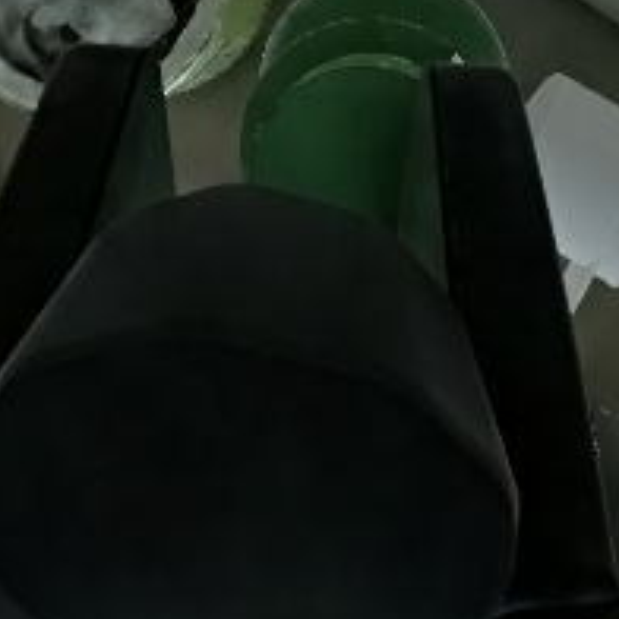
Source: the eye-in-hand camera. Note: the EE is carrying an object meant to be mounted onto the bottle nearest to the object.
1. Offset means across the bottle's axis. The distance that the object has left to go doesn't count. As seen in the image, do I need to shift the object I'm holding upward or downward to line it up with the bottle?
upward
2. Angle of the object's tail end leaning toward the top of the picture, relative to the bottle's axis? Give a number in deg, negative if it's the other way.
-8
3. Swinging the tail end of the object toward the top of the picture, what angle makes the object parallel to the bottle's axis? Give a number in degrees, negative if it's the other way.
8
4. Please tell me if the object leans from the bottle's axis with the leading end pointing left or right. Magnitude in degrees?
left, 4 degrees
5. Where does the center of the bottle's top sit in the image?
(363, 182)
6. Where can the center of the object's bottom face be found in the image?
(257, 374)
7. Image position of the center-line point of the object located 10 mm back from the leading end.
(235, 495)
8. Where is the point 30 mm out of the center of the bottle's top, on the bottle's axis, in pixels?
(333, 306)
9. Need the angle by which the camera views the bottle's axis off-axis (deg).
12 degrees
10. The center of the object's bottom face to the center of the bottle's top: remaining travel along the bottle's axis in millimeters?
Unclear when looking along the axis: about 26 to 37 mm. A side view would help.
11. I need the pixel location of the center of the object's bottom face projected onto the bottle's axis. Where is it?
(337, 289)
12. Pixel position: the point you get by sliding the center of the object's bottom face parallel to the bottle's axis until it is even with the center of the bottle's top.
(313, 239)
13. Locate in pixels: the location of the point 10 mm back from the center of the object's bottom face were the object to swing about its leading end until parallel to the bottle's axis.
(216, 469)
